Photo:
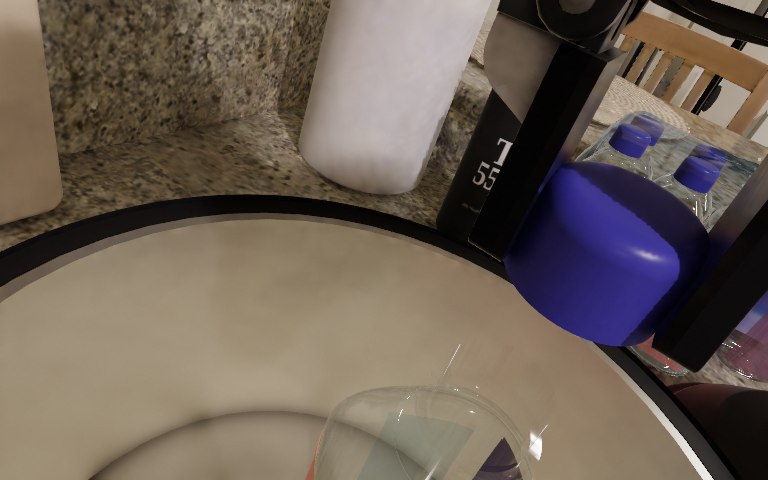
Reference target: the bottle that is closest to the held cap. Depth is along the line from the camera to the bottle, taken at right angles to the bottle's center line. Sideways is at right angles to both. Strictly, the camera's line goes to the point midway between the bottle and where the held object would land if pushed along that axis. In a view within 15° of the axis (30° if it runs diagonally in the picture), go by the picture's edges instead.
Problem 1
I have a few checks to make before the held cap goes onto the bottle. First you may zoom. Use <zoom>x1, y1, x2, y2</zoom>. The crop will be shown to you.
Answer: <zoom>350, 80, 720, 450</zoom>
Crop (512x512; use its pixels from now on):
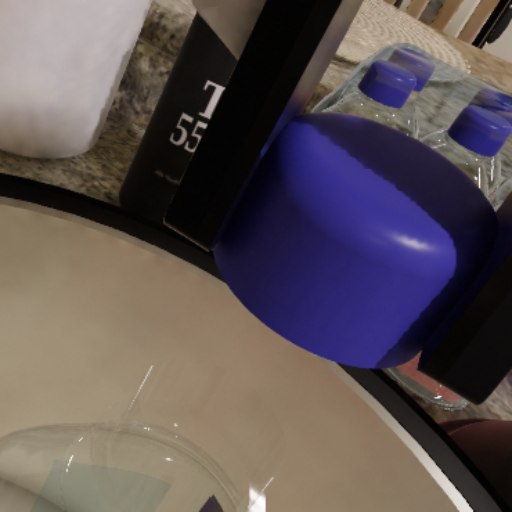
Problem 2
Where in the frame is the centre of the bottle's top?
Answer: x=212, y=416
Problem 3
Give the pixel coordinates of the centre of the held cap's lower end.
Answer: x=316, y=280
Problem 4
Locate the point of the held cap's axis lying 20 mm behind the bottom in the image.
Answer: x=394, y=167
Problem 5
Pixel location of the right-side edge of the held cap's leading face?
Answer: x=422, y=345
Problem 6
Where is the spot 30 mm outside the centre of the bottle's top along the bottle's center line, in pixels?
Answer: x=301, y=279
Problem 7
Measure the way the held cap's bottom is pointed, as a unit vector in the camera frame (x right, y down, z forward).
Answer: [-0.26, 0.75, 0.61]
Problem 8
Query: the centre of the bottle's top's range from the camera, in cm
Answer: 12.7 cm
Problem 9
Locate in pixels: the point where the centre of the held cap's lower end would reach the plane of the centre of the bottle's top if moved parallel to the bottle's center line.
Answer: x=225, y=418
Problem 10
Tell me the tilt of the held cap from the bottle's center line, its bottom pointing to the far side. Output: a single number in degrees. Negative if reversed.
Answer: 5
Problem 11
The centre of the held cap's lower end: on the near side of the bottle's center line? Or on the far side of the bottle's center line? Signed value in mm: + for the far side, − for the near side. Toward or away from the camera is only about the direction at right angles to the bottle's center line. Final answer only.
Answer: 1.4
